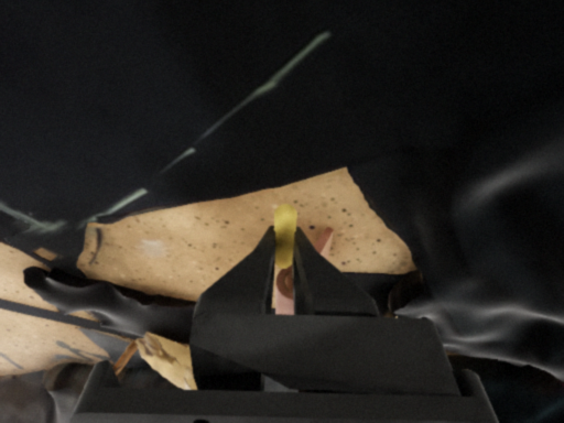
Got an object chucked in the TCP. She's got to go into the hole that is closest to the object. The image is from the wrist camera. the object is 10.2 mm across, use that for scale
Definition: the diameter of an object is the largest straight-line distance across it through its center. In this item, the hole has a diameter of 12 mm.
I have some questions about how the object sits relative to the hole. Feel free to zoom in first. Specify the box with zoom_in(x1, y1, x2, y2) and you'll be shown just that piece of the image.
zoom_in(220, 200, 340, 320)
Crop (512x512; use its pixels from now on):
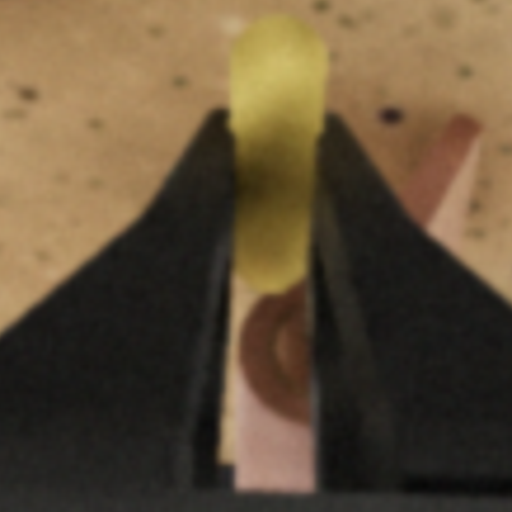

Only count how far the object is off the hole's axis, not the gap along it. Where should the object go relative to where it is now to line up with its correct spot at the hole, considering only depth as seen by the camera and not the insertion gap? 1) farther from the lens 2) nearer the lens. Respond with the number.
2
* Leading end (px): (269,273)
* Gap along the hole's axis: 9.0 mm
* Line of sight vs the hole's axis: 31°
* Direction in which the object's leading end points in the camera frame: [-0.03, 0.73, 0.68]
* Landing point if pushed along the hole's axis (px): (268,313)
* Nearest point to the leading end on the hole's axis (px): (328,309)

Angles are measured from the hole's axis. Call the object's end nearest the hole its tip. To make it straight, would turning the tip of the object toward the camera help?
No

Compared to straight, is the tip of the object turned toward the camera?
Yes
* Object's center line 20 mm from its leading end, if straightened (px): (273,174)

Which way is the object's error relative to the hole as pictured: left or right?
Left

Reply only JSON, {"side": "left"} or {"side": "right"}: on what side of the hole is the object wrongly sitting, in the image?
{"side": "left"}
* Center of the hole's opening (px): (325,348)
